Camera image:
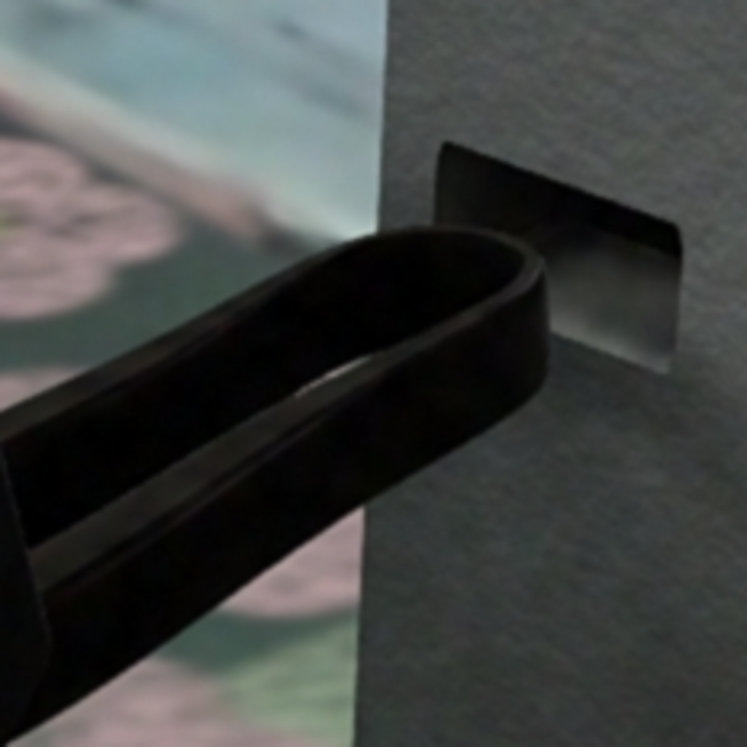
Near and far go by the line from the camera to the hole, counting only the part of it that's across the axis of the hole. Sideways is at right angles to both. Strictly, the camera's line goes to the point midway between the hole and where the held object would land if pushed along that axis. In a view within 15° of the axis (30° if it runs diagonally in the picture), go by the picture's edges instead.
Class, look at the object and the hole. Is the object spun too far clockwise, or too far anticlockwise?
anticlockwise

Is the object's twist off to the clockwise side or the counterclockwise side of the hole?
counterclockwise
